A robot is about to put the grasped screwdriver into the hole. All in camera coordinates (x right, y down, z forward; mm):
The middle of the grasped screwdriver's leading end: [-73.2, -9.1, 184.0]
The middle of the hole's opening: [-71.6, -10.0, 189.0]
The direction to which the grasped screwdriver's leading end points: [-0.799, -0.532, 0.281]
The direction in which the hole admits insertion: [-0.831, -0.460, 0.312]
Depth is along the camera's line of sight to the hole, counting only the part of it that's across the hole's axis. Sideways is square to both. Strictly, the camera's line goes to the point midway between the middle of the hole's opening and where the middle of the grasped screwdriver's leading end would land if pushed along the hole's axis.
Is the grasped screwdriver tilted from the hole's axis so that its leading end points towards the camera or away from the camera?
towards

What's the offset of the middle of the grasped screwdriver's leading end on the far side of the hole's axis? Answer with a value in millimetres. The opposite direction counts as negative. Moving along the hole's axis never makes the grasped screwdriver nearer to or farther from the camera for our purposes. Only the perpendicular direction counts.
-4.7

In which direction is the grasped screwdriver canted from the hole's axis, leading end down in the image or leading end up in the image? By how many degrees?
up, 4.1°

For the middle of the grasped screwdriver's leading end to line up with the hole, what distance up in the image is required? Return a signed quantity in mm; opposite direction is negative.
2.5
